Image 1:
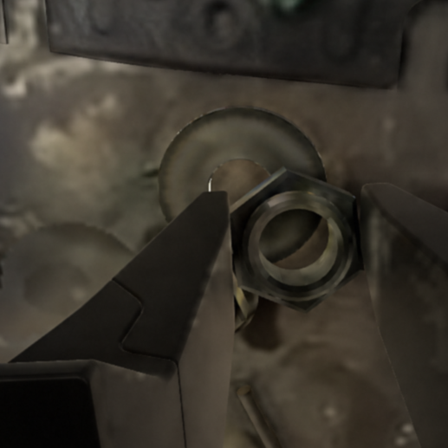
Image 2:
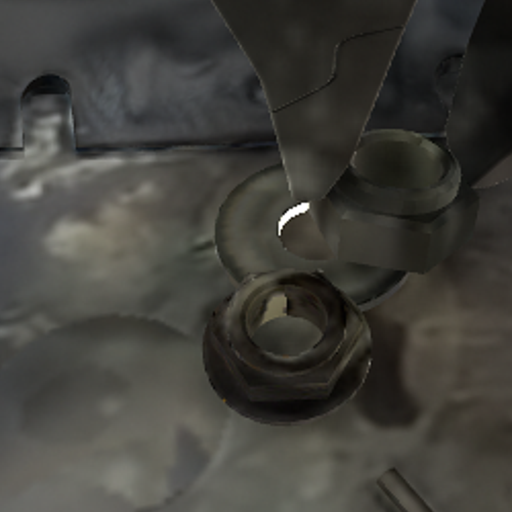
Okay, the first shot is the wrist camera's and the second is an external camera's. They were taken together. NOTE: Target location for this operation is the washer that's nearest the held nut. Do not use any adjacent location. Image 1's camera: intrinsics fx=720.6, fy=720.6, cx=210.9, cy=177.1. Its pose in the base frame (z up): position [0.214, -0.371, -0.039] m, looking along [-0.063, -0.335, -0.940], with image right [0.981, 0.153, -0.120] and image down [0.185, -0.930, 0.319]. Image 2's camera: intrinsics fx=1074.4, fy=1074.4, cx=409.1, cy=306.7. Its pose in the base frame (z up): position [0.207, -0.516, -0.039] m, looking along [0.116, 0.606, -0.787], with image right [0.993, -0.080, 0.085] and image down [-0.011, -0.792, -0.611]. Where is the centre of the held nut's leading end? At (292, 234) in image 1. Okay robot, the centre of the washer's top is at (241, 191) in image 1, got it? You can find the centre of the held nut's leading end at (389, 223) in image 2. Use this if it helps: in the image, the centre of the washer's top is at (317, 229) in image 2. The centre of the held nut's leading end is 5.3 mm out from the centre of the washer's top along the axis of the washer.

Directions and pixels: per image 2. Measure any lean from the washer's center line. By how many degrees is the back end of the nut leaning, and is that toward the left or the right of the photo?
2.3°, toward the right.

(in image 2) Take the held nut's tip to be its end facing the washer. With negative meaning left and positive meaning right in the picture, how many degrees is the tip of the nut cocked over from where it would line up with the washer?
-2.3°

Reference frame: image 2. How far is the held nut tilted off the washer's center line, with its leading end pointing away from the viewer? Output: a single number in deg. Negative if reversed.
-12.3

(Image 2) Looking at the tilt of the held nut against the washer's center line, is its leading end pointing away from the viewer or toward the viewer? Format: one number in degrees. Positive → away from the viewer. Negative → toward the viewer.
-12.3

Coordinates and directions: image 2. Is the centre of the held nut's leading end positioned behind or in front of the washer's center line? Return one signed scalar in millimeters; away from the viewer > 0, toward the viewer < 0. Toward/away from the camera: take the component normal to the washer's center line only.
-2.8

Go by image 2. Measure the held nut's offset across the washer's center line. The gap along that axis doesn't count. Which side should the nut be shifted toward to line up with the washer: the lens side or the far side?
the far side
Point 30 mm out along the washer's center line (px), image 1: (222, 267)
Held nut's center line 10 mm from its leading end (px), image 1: (298, 248)
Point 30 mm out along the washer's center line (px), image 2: (322, 63)
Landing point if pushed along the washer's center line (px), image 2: (387, 249)
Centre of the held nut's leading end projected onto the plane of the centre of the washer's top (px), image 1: (293, 222)
